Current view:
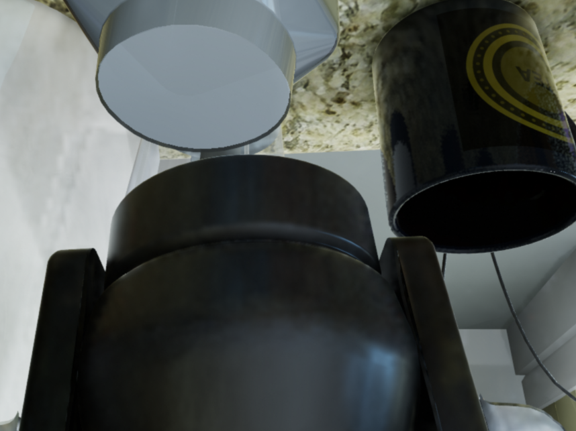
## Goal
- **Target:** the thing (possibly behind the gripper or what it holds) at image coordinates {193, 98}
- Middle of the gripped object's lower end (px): (240, 231)
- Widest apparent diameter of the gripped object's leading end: 256 px
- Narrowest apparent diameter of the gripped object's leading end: 134 px
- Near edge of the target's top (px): (195, 25)
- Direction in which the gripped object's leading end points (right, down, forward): [-0.05, -0.80, 0.60]
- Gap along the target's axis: 31.4 mm
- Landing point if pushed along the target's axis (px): (246, 100)
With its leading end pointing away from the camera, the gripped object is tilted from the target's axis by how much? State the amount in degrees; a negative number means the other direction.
6
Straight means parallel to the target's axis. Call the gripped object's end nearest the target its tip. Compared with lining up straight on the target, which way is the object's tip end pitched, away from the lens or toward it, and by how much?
Away from the lens, 6°
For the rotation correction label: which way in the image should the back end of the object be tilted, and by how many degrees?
Left, 5°
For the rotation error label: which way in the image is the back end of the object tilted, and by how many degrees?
Right, 5°
